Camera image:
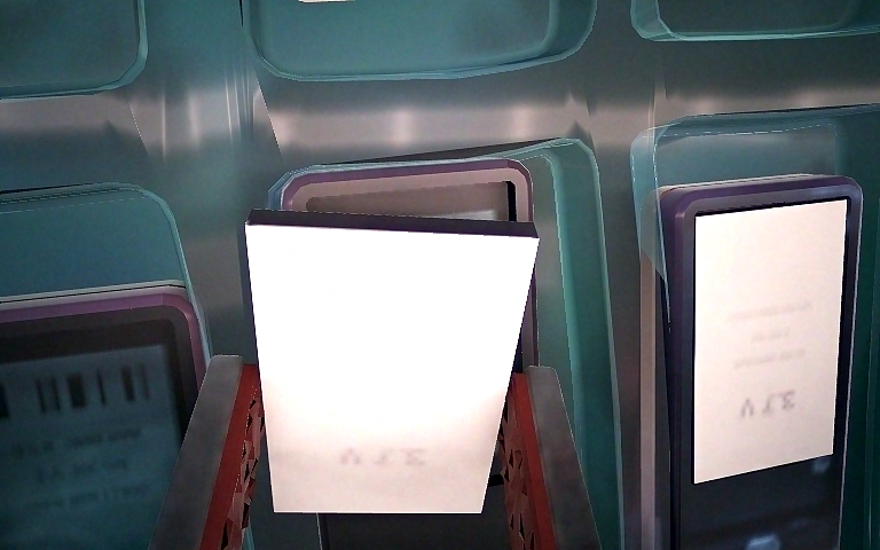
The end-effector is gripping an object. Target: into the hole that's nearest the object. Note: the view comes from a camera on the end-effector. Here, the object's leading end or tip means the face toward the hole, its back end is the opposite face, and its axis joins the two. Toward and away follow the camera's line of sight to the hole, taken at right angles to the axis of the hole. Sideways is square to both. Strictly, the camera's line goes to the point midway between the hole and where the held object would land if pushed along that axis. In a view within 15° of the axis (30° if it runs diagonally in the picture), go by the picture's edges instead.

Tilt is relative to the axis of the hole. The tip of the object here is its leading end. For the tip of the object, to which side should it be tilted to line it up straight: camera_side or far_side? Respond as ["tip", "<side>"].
["tip", "far_side"]

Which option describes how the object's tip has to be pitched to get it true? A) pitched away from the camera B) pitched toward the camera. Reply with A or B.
A

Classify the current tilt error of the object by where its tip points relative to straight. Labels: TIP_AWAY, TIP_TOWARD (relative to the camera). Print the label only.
TIP_TOWARD

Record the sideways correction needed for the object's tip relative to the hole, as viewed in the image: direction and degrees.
Left, 21°

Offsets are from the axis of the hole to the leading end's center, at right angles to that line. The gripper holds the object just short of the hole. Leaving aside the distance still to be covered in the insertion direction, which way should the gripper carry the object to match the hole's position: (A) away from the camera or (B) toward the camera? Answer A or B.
A

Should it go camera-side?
No.

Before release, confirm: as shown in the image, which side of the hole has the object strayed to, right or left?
Left

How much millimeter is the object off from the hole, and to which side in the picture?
9.1 mm to the left

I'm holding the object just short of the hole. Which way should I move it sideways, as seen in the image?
Right.

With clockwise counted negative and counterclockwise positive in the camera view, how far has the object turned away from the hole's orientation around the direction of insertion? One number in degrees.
-5°
